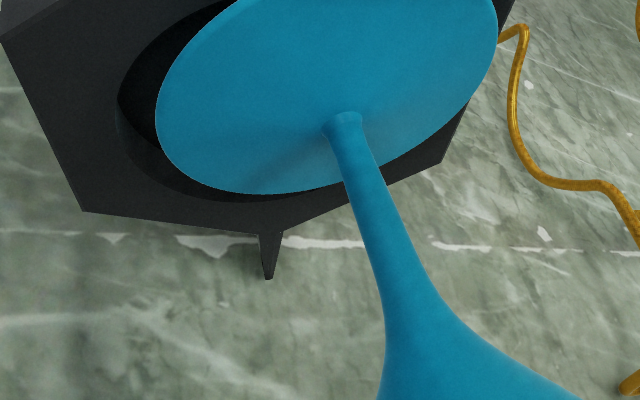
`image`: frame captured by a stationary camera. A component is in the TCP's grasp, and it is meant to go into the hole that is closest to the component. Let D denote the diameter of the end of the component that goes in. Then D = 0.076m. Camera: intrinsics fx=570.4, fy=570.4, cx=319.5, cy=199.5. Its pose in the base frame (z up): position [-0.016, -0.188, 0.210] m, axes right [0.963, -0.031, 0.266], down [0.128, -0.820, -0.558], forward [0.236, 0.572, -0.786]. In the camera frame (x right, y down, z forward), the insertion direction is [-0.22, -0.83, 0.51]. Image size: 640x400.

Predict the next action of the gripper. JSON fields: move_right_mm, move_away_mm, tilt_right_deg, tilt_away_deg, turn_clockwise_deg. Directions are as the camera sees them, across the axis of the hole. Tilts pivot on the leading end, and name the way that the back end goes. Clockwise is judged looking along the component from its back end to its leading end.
{"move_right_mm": -13.6, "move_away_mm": 15.4, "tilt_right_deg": -4, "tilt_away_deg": -6, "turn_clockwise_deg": 0}

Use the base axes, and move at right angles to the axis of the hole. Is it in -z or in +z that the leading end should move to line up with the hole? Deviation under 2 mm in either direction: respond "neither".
-z

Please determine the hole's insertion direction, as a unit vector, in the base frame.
[-0.20, 0.98, 0.00]

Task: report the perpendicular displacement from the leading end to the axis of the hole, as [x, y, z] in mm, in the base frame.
[-5.8, -1.2, -19.7]

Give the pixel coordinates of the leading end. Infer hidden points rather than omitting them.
(330, 96)

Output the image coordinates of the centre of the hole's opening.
(276, 117)

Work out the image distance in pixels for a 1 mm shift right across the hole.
3.9

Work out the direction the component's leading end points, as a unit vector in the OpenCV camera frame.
[-0.30, -0.86, 0.41]

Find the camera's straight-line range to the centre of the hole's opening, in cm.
14.7 cm

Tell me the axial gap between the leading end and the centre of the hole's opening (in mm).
11 mm

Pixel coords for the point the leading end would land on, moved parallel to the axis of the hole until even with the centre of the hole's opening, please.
(319, 61)
